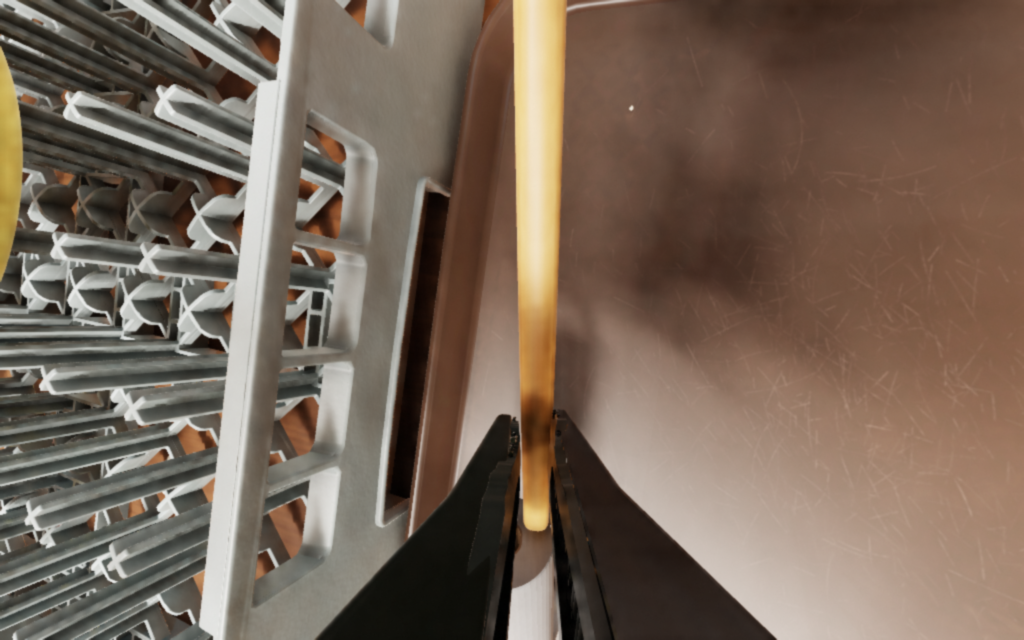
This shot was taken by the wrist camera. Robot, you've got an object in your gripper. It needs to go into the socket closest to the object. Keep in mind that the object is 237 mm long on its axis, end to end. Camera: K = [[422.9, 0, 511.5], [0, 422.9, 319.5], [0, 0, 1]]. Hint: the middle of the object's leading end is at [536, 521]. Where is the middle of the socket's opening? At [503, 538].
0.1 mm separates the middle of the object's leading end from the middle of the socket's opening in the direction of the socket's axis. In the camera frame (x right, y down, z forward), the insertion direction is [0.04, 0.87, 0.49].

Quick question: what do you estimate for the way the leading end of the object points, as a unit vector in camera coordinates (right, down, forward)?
[0.02, 0.86, 0.51]
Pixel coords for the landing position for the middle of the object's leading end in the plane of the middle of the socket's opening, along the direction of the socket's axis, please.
[536, 521]
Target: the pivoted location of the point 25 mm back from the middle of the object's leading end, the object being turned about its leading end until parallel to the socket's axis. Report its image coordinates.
[534, 458]
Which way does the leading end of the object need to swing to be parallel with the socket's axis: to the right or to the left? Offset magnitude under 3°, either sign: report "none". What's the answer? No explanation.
none
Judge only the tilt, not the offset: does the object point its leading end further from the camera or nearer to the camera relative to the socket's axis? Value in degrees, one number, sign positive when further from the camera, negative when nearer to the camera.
+1
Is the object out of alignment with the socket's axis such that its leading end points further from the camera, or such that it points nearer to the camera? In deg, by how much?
1° further
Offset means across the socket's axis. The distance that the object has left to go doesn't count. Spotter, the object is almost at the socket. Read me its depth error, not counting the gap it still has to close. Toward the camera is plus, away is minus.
-4.4 mm
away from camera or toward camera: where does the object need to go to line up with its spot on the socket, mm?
toward camera, 4.4 mm
